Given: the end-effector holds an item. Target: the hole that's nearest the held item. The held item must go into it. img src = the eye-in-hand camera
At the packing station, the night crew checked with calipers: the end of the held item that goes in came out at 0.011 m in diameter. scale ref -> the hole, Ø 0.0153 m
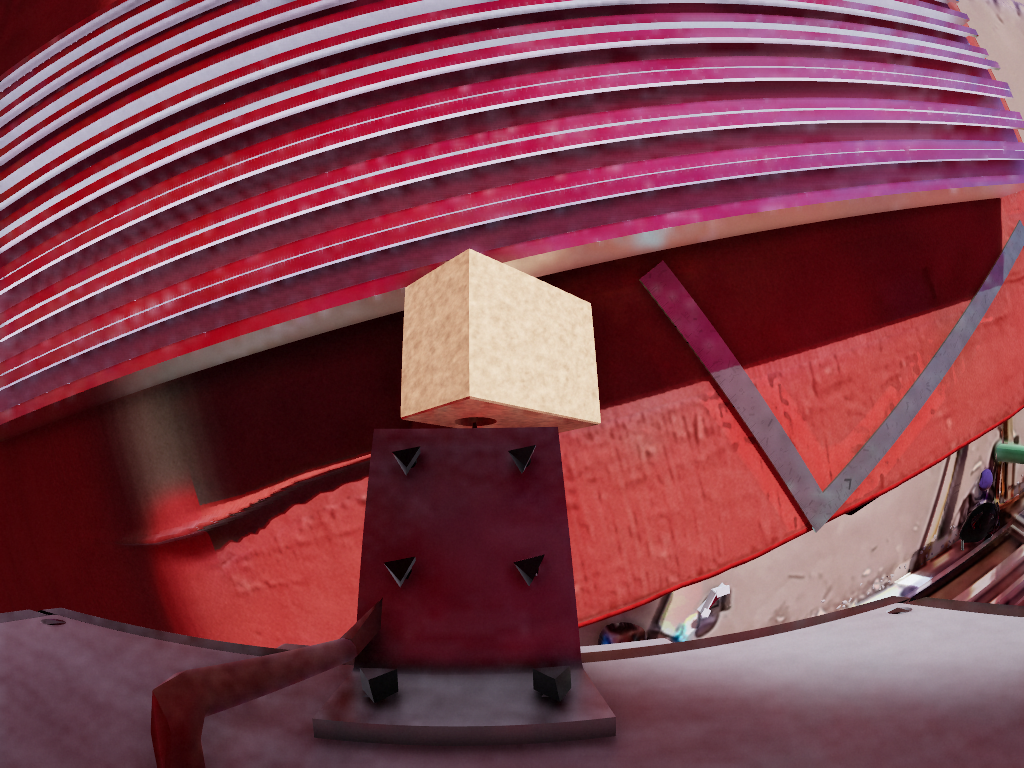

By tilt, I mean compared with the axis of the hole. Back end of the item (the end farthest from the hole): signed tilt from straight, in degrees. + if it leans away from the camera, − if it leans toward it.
-12.0°
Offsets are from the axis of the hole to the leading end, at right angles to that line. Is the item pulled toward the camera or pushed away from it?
pulled
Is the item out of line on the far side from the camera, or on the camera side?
On the camera side, 6 mm.
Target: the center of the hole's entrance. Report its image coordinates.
(475, 421)
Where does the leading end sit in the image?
(474, 421)
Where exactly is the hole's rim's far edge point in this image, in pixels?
(475, 426)
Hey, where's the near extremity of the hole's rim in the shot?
(475, 417)
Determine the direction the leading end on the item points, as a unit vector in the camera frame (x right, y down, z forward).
[-0.04, -0.88, 0.47]
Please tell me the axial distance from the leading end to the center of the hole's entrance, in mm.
1
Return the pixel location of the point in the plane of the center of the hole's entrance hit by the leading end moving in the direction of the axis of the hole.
(474, 418)
